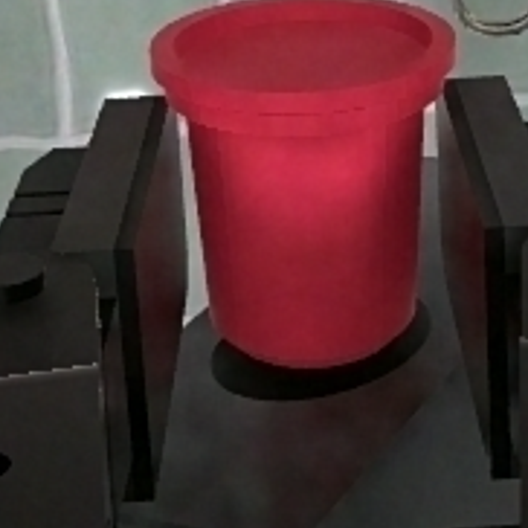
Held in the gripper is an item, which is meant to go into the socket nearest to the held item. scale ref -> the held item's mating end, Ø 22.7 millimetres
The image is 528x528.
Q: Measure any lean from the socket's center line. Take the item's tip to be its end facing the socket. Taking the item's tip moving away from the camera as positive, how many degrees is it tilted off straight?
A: 3°
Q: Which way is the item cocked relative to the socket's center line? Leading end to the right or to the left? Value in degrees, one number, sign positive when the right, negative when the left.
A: -9
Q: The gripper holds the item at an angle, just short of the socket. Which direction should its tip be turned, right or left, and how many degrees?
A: Right, 9 degrees
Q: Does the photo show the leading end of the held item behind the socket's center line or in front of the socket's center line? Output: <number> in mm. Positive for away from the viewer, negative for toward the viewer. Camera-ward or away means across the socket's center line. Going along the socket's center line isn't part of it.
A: -7
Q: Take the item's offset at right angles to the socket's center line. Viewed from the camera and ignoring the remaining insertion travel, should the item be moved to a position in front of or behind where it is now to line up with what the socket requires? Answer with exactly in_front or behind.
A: behind
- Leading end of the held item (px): [313, 324]
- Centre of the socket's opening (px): [320, 339]
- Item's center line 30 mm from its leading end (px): [302, 41]
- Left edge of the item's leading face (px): [216, 332]
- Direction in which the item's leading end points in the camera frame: [0.03, 0.98, 0.21]
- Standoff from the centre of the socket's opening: 5 mm
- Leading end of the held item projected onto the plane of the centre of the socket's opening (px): [323, 370]
